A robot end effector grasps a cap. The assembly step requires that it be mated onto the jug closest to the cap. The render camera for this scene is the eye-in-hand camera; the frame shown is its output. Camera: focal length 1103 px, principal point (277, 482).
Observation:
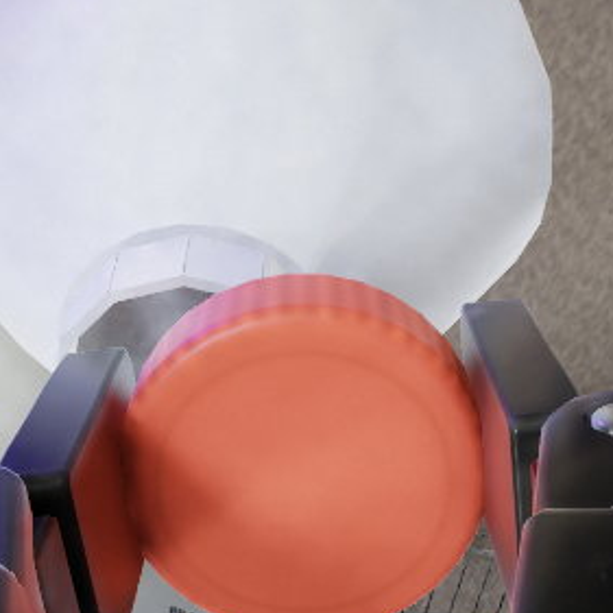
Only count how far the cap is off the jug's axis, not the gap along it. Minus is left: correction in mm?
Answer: -13.3 mm
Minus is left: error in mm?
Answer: 13.3 mm
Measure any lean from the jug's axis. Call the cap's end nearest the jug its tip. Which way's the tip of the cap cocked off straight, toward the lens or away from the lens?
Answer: Away
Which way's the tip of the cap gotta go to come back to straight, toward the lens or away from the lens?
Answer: Toward
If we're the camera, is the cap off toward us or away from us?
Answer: toward us
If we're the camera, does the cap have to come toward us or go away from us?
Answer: away from us
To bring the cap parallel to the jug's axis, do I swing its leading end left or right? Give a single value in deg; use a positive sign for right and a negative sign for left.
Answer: -1
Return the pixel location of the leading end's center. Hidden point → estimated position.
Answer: (302, 435)
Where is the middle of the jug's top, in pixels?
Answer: (192, 399)
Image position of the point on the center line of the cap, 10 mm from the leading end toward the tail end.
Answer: (302, 476)
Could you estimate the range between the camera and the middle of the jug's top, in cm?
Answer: 13.4 cm
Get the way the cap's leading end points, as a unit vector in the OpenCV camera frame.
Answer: [0.02, -0.48, 0.88]
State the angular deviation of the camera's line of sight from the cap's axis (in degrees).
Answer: 26°
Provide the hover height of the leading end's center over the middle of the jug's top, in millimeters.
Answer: 6.7 mm
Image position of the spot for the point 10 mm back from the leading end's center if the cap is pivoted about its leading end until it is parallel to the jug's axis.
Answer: (301, 493)
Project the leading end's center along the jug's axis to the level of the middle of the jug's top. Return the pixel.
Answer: (303, 399)
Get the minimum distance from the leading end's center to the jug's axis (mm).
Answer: 13.4 mm
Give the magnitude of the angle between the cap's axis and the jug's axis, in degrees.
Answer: 13°
